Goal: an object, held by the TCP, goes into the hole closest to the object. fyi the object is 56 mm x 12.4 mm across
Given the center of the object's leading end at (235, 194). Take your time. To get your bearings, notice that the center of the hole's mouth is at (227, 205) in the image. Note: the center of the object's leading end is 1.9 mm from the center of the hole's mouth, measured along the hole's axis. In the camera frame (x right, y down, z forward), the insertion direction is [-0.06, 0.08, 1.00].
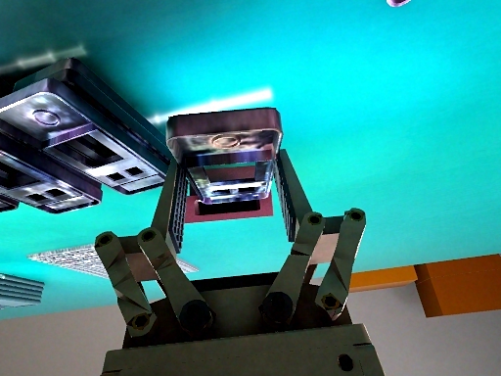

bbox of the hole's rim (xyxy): [194, 195, 260, 215]
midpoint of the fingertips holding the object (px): (230, 164)
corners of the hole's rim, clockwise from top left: (194, 200), (259, 195), (260, 210), (195, 215)
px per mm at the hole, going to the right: 1.2
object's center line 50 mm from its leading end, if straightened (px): (235, 191)
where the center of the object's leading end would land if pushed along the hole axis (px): (235, 195)

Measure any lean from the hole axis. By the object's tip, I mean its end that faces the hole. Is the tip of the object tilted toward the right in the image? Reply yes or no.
yes

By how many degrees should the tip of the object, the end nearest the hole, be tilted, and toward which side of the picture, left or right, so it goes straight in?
3° to the left

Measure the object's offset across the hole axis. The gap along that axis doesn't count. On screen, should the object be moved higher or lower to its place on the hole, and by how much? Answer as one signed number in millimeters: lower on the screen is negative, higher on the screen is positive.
-9.0 mm

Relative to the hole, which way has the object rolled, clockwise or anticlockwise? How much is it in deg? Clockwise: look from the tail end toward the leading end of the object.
0 deg

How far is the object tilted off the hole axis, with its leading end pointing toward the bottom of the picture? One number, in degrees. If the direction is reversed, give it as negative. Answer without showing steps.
12
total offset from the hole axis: 11.3 mm
